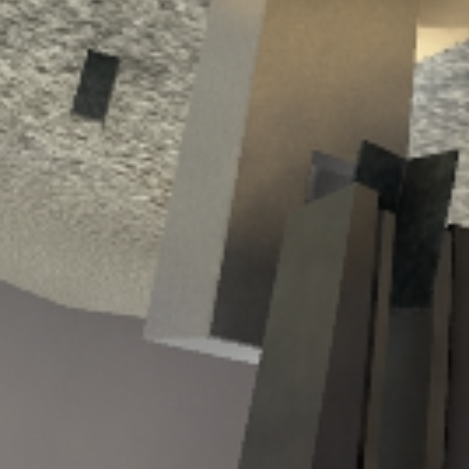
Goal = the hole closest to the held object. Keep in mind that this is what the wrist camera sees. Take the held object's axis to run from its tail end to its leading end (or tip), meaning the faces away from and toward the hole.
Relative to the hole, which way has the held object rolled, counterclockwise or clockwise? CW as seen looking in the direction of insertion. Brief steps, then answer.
Across its leading end, its midline runs from [348, 307] to [384, 151]
Matched to the hole, that would run from [353, 308] to [379, 149]
So it's rolled about 5° clockwise
Answer: Clockwise
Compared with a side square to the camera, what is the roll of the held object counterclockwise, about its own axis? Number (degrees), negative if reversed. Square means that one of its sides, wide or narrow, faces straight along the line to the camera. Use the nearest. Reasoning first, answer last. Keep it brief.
Across its leading end, its midline runs from [348, 307] to [384, 151]
Square to the camera, that would run from [375, 309] to [359, 145]
So it's rolled about 23° clockwise
Answer: -23
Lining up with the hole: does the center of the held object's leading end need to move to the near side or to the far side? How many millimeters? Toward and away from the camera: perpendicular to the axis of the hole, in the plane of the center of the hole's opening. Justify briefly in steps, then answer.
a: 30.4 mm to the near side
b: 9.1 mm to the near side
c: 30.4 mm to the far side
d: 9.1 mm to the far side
Leading end at [367, 227], hole at [333, 234]
Gap along the axis ≈ 20.5 mm
Pushed straight in, it lands at [290, 244]
Its miss has a component of 43.8 px to the near side
Scale that way ≈ 4.81 px/mm
Offset = 43.8 / 4.81 = 9.1 mm
Answer: d
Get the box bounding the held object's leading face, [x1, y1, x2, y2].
[322, 140, 407, 315]
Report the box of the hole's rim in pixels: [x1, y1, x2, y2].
[291, 149, 370, 319]
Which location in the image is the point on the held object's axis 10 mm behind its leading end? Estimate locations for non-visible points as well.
[411, 222]
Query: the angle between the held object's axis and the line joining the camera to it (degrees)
38°
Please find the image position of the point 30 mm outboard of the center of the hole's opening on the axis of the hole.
[454, 204]
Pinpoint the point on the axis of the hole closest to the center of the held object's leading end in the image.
[411, 215]
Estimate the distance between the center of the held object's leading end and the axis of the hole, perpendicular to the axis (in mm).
9.1 mm
